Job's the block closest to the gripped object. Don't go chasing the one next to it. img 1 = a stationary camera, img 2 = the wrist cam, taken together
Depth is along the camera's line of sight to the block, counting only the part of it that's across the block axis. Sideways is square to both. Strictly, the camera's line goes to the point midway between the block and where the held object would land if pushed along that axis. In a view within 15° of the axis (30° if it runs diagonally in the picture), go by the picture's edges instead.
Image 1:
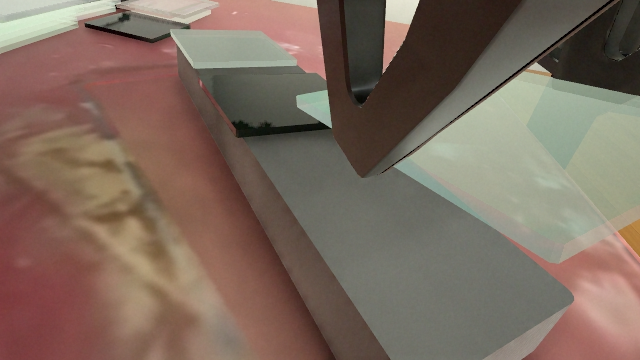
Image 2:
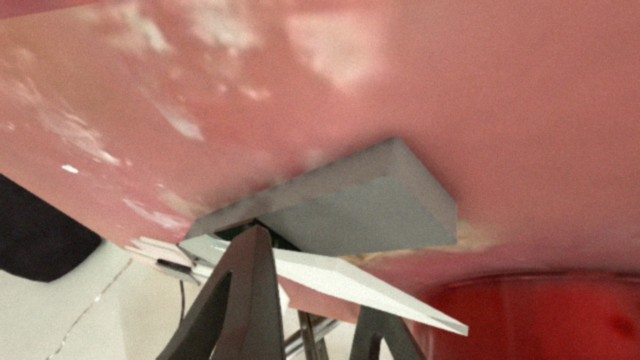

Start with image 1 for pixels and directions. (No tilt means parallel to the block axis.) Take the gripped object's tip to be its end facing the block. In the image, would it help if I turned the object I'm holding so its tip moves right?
No

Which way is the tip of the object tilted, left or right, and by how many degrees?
Right, 12 degrees

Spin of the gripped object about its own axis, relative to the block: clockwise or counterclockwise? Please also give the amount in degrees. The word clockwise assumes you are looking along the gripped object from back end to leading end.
clockwise, 1 deg

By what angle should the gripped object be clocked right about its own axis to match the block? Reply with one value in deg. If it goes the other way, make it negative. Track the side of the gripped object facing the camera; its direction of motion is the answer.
1

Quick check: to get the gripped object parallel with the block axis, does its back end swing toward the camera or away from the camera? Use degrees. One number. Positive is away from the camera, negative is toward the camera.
-1

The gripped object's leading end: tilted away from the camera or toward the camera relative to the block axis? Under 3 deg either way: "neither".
neither

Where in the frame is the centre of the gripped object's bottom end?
(498, 121)

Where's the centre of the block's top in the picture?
(383, 206)

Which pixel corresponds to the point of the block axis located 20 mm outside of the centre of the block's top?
(401, 145)

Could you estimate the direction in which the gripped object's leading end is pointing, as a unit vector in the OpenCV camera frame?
[0.04, 0.88, 0.47]

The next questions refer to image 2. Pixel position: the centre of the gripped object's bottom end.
(329, 279)

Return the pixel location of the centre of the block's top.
(342, 228)

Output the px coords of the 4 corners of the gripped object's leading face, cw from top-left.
(213, 238), (343, 258), (468, 327), (323, 287)

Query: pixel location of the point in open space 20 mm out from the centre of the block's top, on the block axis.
(333, 266)

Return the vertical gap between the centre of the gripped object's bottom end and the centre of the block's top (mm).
32.2 mm

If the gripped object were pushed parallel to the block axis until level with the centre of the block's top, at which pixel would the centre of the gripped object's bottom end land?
(347, 209)

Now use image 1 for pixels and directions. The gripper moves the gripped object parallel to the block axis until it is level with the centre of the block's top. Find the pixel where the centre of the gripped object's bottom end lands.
(451, 226)

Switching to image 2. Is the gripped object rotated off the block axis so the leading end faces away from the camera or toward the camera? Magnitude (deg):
toward, 12 deg

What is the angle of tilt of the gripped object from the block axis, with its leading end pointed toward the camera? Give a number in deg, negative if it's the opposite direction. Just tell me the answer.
12
